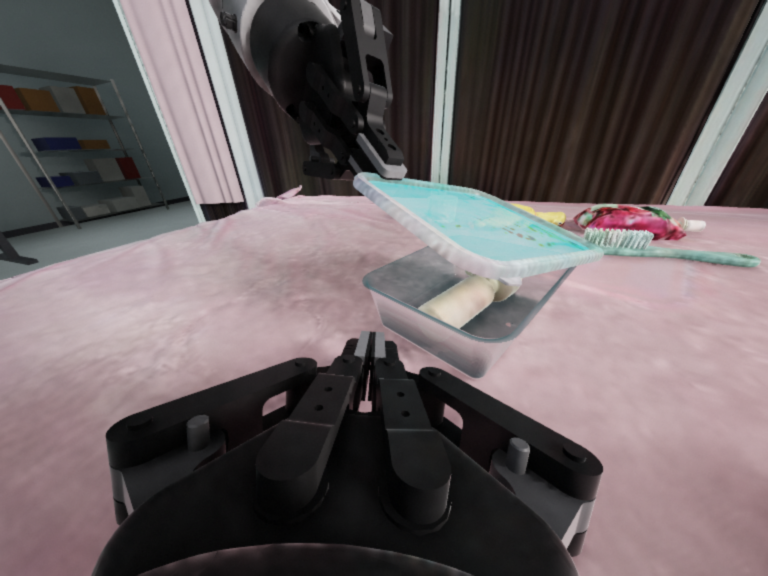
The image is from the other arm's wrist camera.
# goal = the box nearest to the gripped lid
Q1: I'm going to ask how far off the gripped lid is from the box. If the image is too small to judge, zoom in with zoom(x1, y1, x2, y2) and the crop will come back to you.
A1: zoom(240, 90, 660, 510)
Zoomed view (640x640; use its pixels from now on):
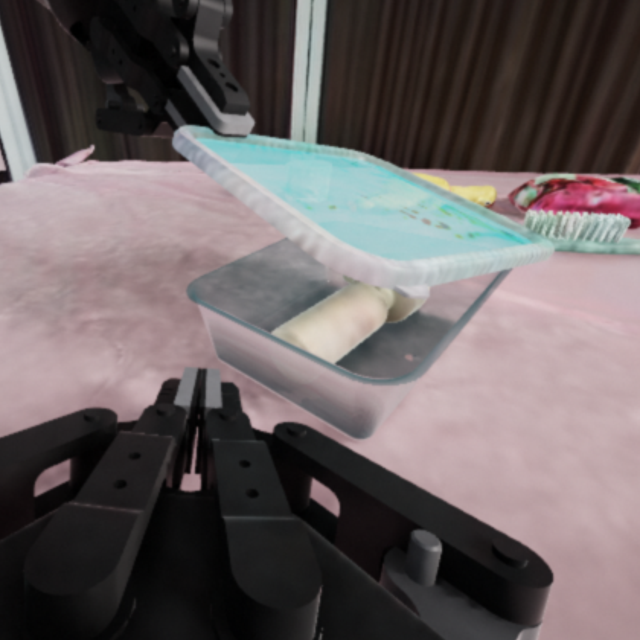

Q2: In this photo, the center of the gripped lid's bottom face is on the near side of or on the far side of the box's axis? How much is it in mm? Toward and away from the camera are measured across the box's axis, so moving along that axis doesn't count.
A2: 11 mm to the near side

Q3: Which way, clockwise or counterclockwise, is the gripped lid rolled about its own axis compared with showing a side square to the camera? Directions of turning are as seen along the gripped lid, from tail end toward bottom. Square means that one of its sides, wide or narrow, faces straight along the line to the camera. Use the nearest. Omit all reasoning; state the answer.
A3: clockwise

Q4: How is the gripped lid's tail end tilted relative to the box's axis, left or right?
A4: right

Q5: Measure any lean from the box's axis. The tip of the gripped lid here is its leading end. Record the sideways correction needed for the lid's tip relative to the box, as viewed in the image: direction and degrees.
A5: Right, 19°

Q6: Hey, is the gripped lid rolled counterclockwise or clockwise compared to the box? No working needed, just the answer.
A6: clockwise
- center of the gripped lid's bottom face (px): [367, 199]
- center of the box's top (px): [354, 271]
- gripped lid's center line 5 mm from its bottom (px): [372, 188]
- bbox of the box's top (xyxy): [186, 221, 512, 386]
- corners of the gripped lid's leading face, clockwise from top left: [147, 133], [360, 159], [557, 257], [386, 312]
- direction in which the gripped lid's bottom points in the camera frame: [-0.27, 0.79, 0.55]
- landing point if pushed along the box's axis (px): [355, 281]
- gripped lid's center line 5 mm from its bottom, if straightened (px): [368, 188]
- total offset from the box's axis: 11 mm
